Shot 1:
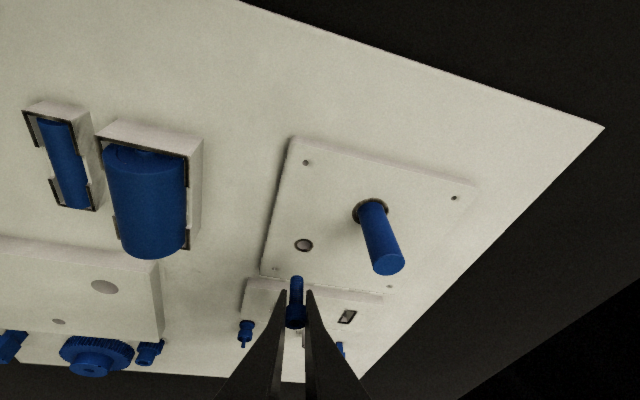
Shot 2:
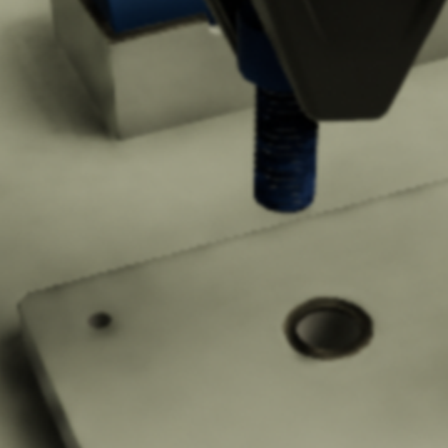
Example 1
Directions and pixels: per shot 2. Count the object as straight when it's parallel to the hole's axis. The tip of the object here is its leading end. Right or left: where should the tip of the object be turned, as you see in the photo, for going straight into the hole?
right

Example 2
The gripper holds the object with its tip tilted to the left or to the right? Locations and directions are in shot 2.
The tip is tilted to the left.

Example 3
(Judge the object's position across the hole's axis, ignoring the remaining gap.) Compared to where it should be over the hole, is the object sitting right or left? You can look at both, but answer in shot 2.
left

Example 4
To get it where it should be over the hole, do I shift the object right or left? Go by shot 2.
right
